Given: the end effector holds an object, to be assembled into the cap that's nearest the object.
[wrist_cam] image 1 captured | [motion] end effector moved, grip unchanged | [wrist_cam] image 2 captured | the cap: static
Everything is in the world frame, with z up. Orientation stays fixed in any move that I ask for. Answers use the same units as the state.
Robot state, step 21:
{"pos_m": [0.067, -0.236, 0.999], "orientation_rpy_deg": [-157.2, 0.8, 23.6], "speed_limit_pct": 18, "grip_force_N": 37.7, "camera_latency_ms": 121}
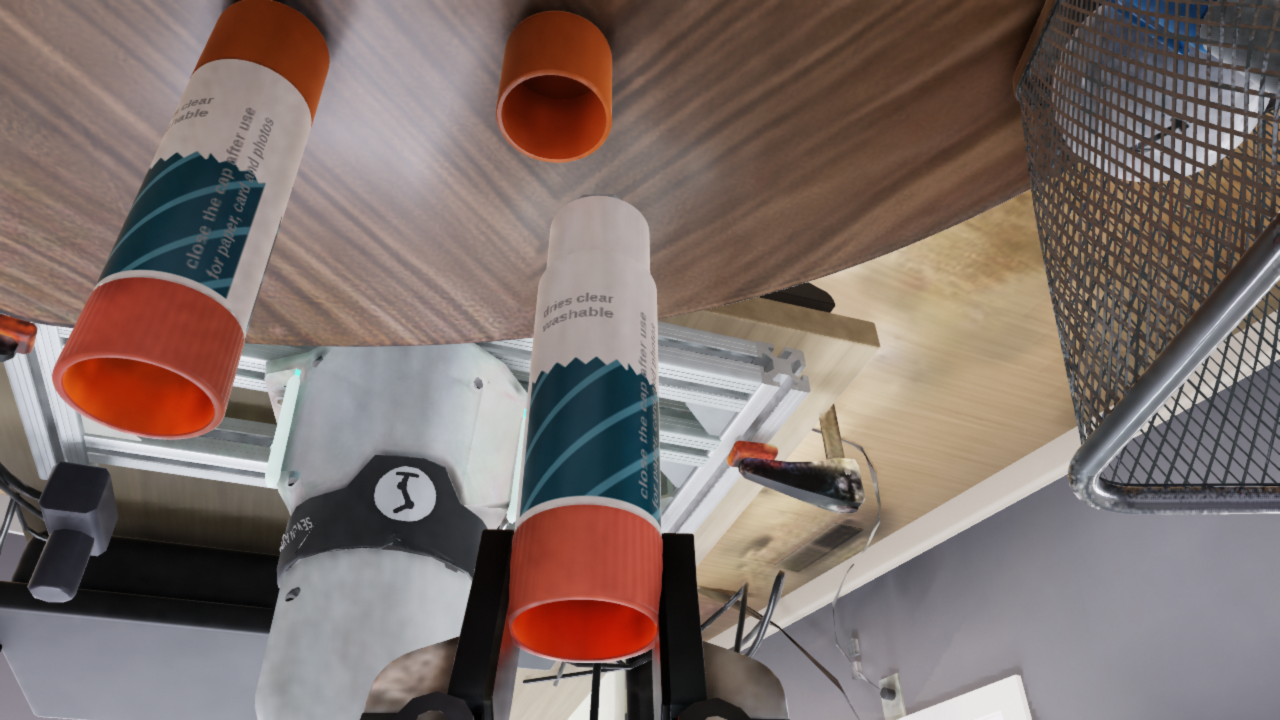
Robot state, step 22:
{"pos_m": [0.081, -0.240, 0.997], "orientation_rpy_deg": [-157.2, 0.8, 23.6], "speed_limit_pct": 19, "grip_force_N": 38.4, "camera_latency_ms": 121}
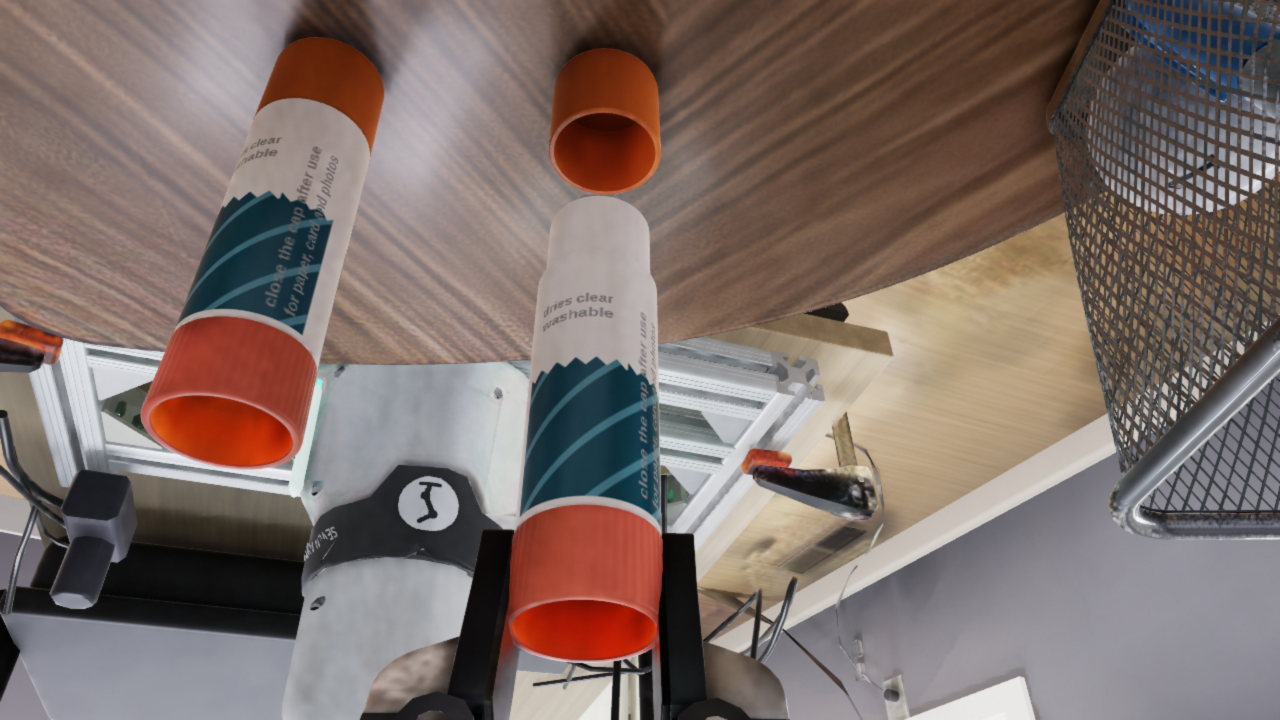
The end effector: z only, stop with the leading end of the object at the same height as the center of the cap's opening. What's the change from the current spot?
[0.000, 0.000, -0.011]
